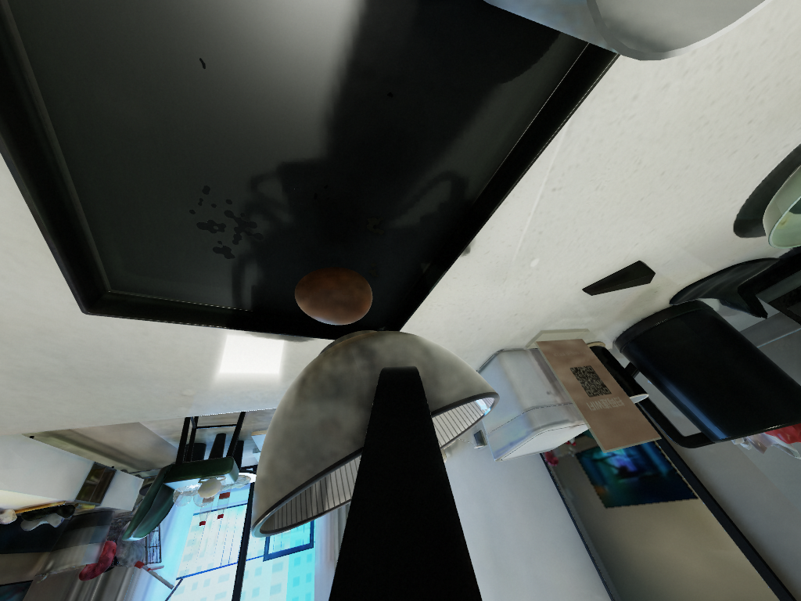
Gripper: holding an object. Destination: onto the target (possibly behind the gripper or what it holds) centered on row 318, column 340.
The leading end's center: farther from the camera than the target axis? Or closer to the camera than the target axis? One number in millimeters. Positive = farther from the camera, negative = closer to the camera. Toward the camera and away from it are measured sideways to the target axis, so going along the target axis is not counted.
-1.0
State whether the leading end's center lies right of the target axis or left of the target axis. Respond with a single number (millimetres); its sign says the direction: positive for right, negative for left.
6.4
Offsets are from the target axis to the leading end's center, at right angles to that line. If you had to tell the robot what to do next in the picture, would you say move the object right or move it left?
I'd say move it left.
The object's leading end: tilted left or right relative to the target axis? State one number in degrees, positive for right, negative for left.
-14.2
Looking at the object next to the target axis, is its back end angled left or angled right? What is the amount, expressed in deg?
Right, 14.2°
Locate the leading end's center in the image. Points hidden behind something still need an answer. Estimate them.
[352, 354]
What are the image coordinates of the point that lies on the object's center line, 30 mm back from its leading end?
[370, 398]
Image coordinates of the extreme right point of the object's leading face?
[386, 343]
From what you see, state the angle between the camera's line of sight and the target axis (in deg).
51.7°
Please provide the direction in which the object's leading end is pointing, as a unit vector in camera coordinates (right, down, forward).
[-0.43, -0.69, 0.58]
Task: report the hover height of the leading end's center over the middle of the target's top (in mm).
29.8 mm
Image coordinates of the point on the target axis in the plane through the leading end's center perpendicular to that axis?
[342, 356]
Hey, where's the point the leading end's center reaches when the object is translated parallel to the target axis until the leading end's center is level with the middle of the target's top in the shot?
[349, 316]
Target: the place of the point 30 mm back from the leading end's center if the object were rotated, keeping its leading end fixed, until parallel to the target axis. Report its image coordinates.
[356, 402]
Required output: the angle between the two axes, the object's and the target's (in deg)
14.2°
